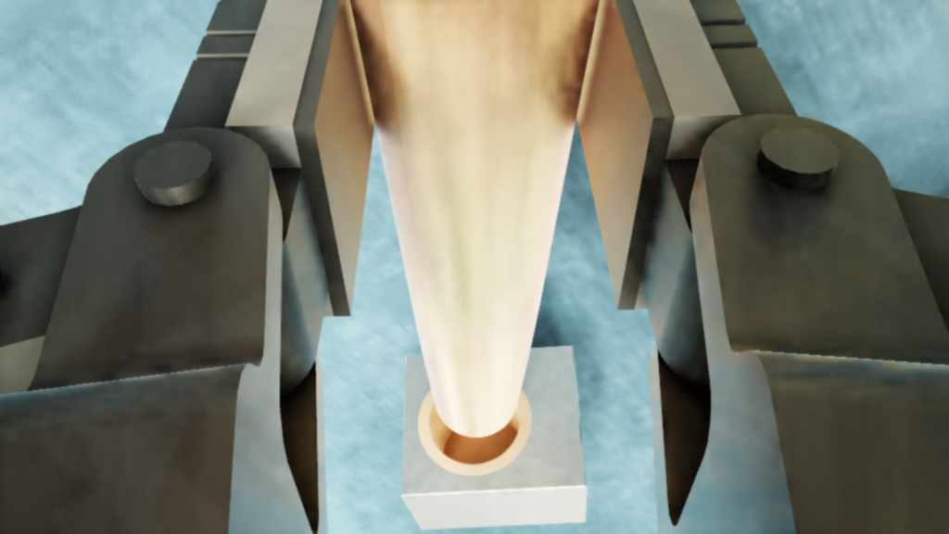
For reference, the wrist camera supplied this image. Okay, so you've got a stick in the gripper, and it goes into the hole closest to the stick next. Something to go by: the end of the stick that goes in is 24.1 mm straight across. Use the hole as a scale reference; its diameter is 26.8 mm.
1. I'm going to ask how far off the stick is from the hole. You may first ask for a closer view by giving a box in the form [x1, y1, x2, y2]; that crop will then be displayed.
[300, 70, 700, 470]
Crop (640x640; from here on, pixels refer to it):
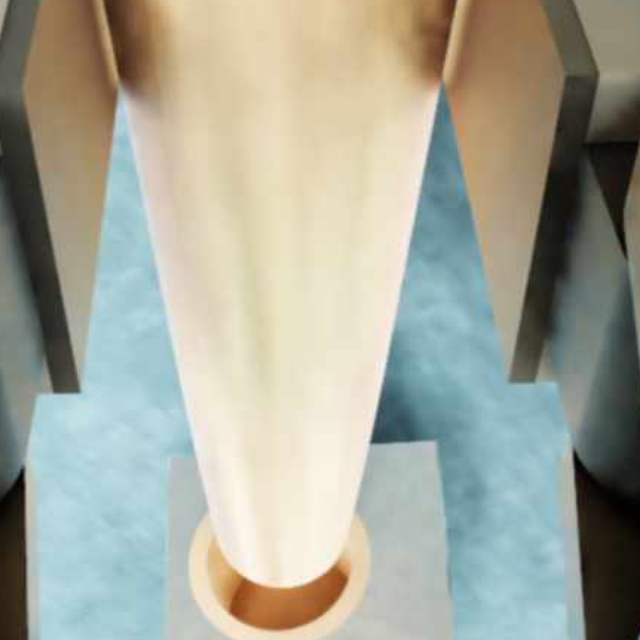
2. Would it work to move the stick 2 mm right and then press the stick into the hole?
Not yet. That move goes the wrong way. Swing the stick's tail end 4° left and 10° farther from the camera, pivoting on its leading end. Shift the stick 2 mm left. Then push it straight in.
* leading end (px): x=281, y=522
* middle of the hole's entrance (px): x=278, y=559
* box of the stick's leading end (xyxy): [214, 458, 348, 589]
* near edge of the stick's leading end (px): x=298, y=587
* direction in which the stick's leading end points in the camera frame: [0.00, 0.41, 0.91]
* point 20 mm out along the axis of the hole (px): x=266, y=514
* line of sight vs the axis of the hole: 23°
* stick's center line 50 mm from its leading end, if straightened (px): x=245, y=378
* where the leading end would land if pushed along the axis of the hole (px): x=290, y=556
